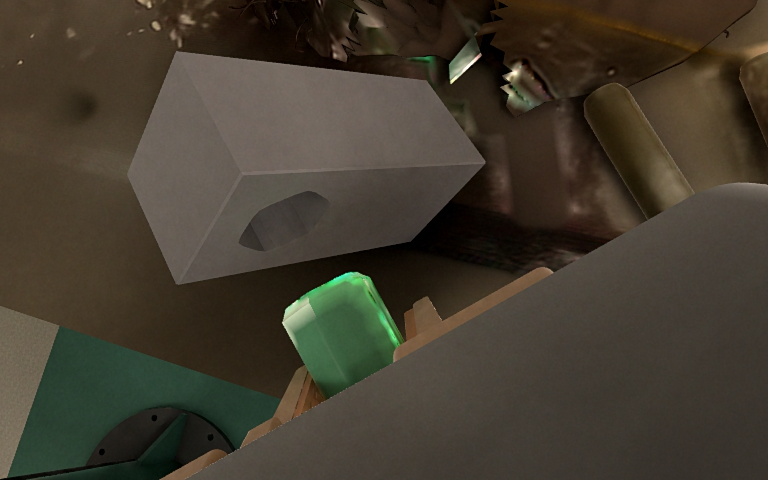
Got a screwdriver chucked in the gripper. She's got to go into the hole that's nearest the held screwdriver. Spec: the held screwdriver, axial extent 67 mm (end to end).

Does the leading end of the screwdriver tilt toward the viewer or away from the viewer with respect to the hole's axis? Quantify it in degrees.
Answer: 11° toward
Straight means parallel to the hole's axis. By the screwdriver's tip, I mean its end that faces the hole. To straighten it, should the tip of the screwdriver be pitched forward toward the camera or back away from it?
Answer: The tip should be pitched back away from the camera.
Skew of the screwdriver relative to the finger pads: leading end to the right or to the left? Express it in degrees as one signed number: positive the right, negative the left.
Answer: 0
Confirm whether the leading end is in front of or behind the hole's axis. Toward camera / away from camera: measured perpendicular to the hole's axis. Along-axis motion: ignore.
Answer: Behind
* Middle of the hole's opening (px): (285, 222)
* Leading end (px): (320, 287)
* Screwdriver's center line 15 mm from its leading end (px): (349, 340)
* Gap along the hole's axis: 0.0184 m
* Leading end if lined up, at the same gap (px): (318, 282)
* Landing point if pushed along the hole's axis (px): (288, 229)
